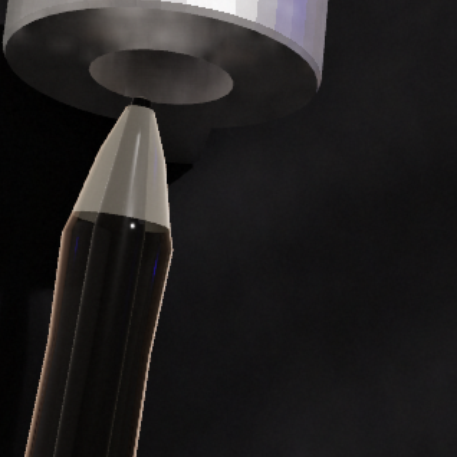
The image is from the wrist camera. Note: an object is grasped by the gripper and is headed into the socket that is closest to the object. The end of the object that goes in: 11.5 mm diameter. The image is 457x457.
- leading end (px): (142, 96)
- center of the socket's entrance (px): (161, 79)
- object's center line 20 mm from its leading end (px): (110, 283)
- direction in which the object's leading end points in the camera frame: [0.16, -0.98, 0.08]
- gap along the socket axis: 2.1 mm
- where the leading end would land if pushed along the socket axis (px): (144, 77)
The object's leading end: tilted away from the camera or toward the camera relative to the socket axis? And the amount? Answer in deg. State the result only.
2° toward
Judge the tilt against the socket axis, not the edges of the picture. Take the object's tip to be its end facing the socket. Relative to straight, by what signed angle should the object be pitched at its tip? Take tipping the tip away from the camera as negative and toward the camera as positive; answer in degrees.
-2°
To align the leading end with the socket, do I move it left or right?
right
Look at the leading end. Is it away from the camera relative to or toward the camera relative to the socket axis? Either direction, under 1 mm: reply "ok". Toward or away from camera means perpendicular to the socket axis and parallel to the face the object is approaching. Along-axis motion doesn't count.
ok
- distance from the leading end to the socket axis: 1.8 mm
